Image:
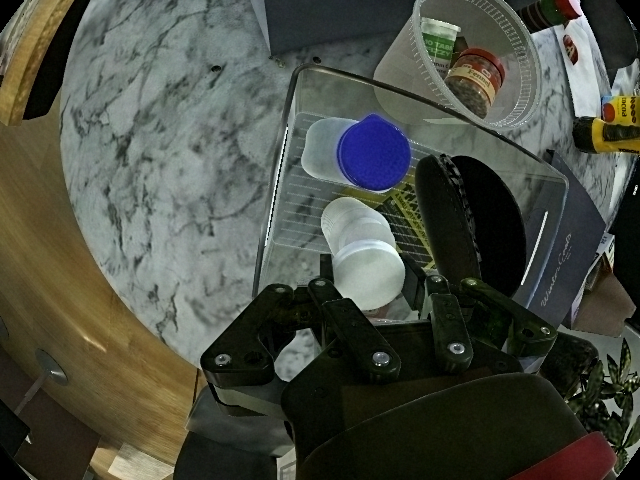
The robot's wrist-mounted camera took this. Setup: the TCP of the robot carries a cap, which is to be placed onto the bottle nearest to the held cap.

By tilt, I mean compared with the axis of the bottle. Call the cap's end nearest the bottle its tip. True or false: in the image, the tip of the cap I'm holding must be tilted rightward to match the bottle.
False

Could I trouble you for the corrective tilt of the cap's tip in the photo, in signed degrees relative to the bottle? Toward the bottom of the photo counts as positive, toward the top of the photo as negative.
+9°

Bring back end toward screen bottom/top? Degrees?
Toward screen top, 9°

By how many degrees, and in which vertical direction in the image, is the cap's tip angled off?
9° up

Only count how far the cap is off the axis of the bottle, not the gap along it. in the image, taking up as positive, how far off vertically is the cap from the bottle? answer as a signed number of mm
-4.4 mm

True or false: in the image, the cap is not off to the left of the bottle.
False
